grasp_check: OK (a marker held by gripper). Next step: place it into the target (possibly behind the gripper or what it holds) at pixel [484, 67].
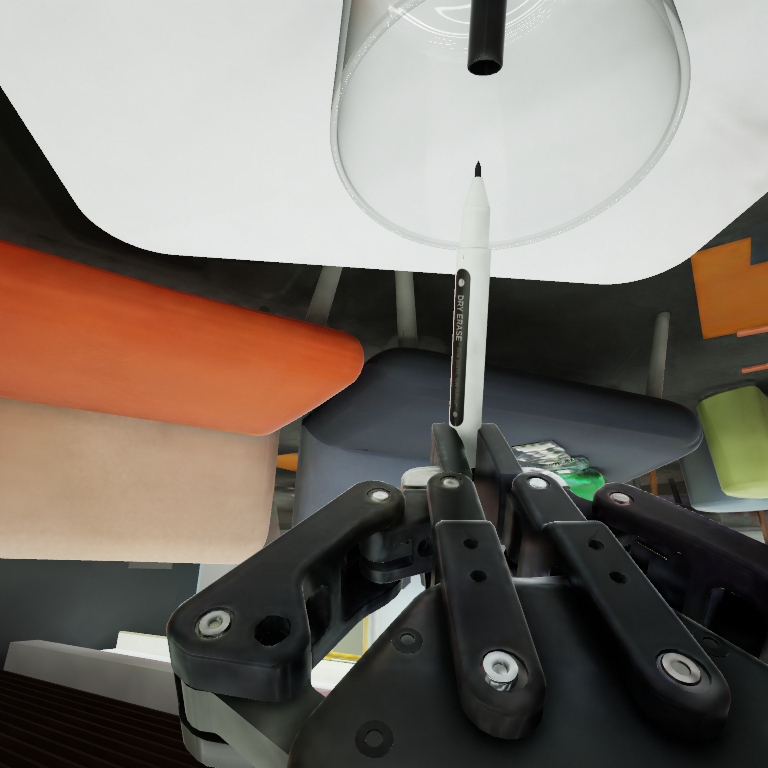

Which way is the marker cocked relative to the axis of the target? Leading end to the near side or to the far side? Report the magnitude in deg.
4° to the near side
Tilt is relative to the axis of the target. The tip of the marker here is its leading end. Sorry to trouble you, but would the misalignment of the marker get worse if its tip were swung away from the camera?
No
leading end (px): [478, 159]
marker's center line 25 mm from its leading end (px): [474, 246]
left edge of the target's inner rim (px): [469, 68]
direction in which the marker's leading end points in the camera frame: [0.02, -0.98, -0.20]
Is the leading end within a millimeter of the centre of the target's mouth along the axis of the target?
no
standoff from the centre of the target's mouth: 25.4 mm
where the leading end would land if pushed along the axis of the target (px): [483, 68]
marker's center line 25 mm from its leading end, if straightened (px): [473, 245]
